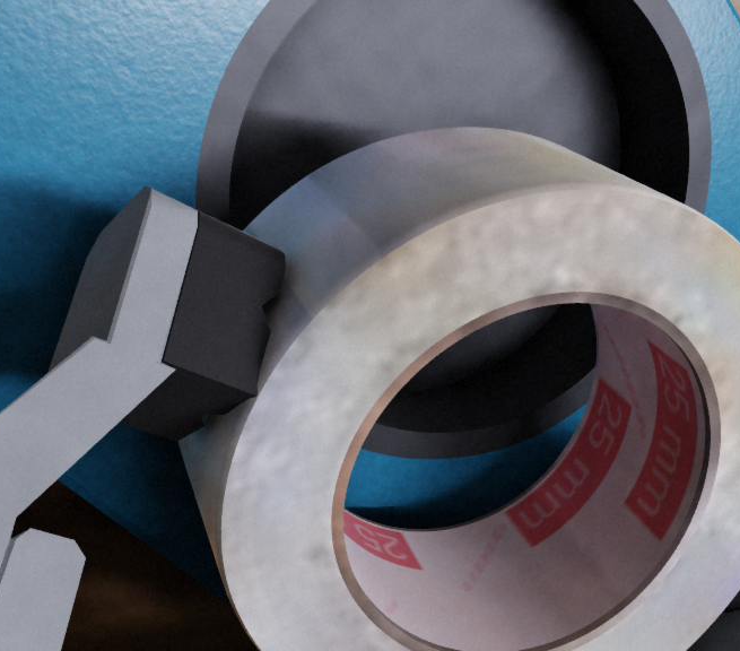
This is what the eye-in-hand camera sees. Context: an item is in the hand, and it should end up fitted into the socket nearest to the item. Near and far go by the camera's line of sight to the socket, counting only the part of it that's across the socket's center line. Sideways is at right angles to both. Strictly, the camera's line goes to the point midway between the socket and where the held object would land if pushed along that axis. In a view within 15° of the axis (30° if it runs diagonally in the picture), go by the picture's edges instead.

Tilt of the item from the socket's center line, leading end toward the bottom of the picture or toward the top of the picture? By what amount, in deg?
Up, 7 deg
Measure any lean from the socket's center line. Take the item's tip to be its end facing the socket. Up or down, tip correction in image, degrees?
Down 7°
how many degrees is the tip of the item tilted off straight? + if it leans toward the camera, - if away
-3°
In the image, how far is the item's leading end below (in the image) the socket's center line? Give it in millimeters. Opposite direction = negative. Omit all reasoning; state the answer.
23.6
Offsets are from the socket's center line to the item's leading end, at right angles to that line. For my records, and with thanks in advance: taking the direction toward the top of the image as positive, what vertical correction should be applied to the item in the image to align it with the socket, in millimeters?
+23.6 mm
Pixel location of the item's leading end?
(443, 378)
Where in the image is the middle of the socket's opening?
(481, 193)
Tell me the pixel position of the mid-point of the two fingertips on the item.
(496, 366)
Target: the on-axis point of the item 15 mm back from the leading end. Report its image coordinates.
(488, 430)
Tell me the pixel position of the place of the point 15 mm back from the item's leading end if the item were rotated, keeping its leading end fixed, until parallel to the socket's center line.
(500, 420)
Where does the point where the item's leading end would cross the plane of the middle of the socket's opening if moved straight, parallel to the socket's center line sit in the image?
(406, 351)
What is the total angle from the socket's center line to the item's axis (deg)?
7 deg
